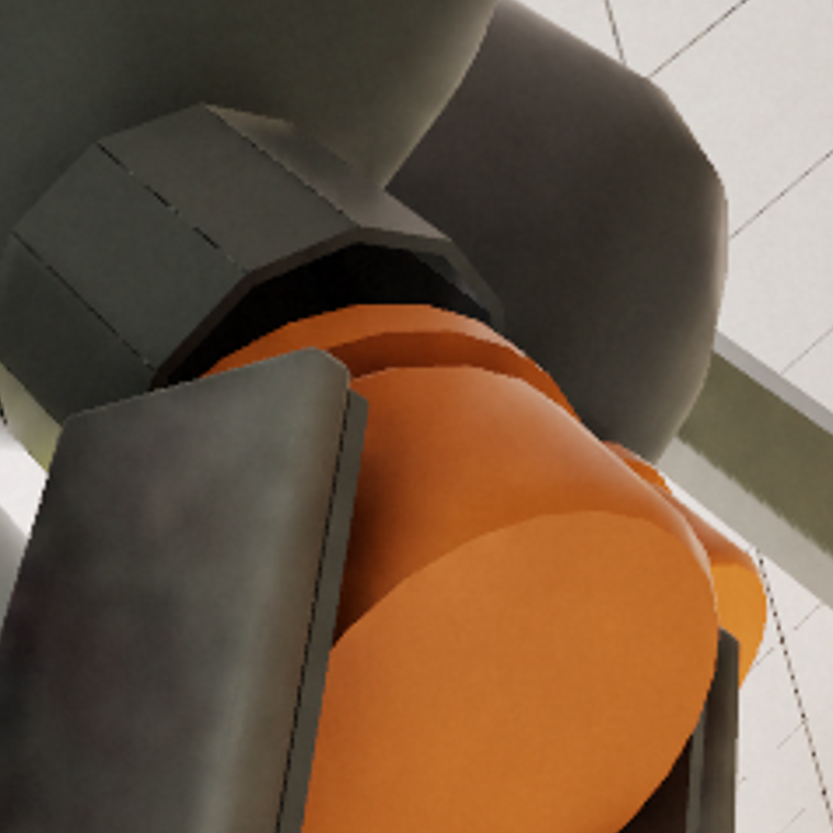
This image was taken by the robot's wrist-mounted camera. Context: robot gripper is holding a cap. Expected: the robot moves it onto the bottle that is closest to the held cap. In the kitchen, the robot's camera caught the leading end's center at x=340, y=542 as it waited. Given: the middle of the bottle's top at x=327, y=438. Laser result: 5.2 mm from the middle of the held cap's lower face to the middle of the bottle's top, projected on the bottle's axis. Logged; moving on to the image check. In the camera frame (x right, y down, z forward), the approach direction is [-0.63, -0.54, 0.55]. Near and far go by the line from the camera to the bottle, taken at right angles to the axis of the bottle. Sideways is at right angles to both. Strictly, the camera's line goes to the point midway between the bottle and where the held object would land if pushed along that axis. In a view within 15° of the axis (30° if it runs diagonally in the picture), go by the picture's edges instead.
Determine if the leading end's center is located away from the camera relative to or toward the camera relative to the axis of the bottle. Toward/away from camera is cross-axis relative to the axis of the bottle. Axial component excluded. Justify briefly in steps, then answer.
Leading end at x=340, y=542, bottle at x=327, y=438
Gap along the axis ≈ 5.2 mm
Pushed straight on, it lands at x=308, y=510
Its miss has a component of 36.7 px away from the camera
Scale that way ≈ 7.61 px/mm
Offset = 36.7 / 7.61 = 4.8 mm
=> Away
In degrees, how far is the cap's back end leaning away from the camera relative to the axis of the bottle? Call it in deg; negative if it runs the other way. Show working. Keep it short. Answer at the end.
If it were straight, the cap would be seen about 51° from end-on
It's seen about 43° from end-on
Its back end leans 51 - 43 = 8° toward the camera, so its leading end points away from the camera
=> -8
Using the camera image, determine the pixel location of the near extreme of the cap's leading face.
x=180, y=392
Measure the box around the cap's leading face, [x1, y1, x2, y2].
[81, 304, 562, 752]
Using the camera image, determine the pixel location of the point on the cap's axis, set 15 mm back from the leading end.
x=422, y=639
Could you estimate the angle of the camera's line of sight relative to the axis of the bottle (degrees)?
48
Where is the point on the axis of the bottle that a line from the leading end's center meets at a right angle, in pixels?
x=360, y=469
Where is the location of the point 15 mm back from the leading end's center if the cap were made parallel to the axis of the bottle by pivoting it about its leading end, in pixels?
x=442, y=641
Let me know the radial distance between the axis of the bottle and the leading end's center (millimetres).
7.5
